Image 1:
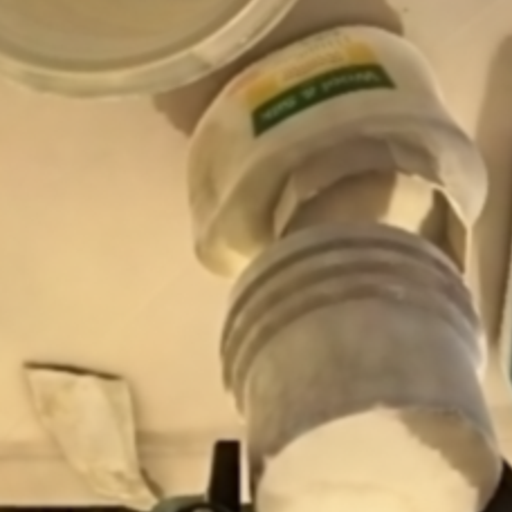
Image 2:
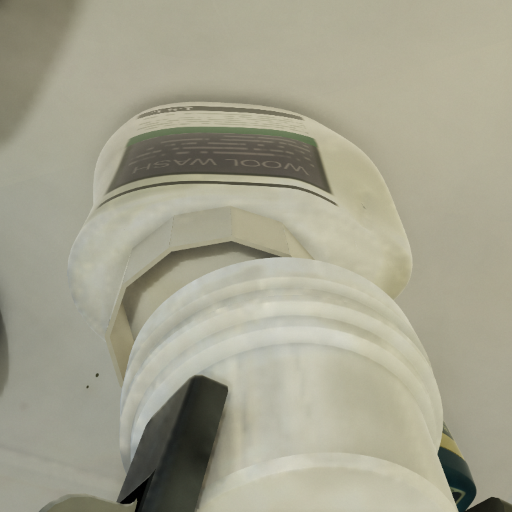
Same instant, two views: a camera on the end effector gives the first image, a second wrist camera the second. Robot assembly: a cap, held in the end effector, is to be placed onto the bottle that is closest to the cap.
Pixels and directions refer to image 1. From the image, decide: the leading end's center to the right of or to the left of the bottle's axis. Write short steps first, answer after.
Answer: Leading end at (348, 328), bottle at (375, 259)
Gap along the axis ≈ 26.2 mm
Pushed straight on, it lands at (339, 281)
Its miss has a component of 40.1 px to the left
Scale that way ≈ 3.05 px/mm
Offset = 40.1 / 3.05 = 13.1 mm
Answer: left

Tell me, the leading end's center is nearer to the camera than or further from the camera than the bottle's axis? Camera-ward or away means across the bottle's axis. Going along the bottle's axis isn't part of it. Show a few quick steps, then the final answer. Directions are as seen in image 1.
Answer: Image 1: leading end at (348, 328), bottle at (375, 259)
Image 2: leading end at (278, 384), bottle at (223, 341)
Let g be the gap along the axis, d the offset away from image 1's camera, and s the offset to the right in image 1
s ≈ -13.1 mm
In image 1 it looks 17.4 mm out along the axis: 0.53 g + 0.85 d + 0.05 s = 17.4
In image 2 it looks 11.3 mm out along the axis: 0.51 g - 0.84 d - 0.16 s = 11.3
Solving: g = 26.2 mm, d = 4.9 mm
Answer: further

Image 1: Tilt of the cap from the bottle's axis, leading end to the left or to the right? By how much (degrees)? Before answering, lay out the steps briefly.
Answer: Leading end at (348, 328)
50 mm back along its center line: (371, 453)
If it were straight, that would be at (370, 453)
The difference has a component of 1.0 px to the right
At about 4.16 px/mm, that's 1.0 / 4.16 = 0.2 mm
Its back end leans asin(0.2 / 50) = 0° that way
Answer: 0°
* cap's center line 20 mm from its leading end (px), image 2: (285, 434)
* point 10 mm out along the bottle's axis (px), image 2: (223, 359)
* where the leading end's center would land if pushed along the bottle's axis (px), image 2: (271, 332)

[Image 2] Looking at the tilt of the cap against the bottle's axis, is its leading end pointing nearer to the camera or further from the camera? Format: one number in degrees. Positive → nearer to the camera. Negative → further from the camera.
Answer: 0
